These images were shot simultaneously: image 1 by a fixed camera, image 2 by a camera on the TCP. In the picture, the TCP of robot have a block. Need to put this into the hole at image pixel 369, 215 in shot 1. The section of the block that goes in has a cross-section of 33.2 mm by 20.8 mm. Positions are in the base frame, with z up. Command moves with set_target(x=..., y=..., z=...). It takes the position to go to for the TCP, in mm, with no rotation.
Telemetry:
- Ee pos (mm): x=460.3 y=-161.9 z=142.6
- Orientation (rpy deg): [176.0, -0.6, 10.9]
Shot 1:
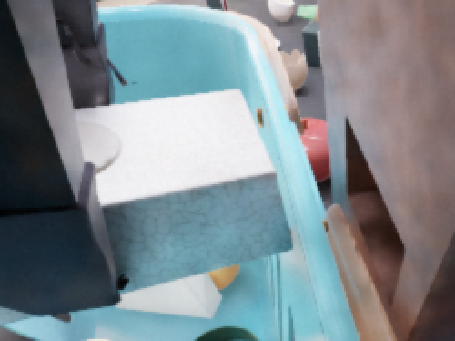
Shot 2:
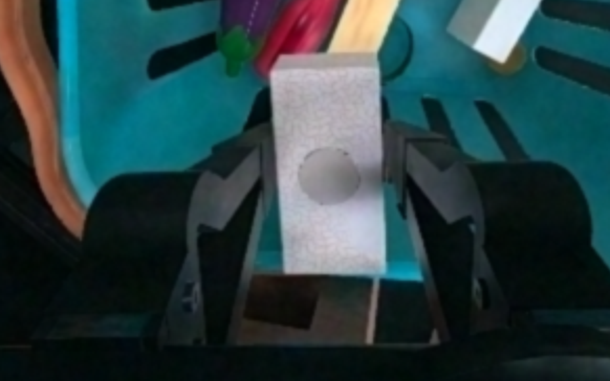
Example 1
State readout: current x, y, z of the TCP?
x=460.3 y=-161.9 z=142.6
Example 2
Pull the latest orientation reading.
[176.0, -0.6, 10.9]
